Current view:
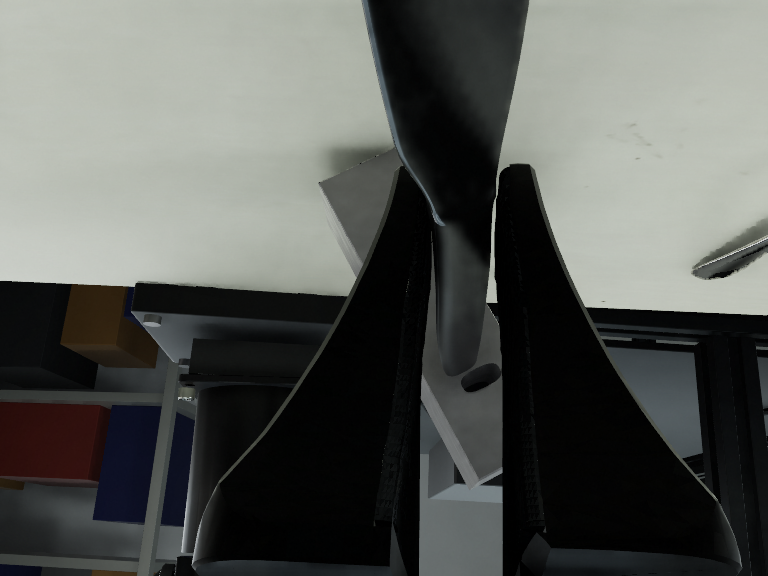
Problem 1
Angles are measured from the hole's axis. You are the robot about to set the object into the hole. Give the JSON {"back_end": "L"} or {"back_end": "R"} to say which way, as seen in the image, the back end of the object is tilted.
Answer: {"back_end": "L"}
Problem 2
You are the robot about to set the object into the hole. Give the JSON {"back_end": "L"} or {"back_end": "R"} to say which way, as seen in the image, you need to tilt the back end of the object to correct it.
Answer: {"back_end": "R"}
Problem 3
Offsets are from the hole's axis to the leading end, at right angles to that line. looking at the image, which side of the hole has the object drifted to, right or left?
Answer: left
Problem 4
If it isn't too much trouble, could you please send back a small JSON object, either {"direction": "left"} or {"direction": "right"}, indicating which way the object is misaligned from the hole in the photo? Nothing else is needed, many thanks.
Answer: {"direction": "left"}
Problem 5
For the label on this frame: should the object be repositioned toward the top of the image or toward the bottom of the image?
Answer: Bottom
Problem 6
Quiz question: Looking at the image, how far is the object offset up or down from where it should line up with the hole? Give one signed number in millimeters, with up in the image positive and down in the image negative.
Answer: +2 mm
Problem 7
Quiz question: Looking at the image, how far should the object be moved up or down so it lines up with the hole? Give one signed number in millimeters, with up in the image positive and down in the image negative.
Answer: -2 mm
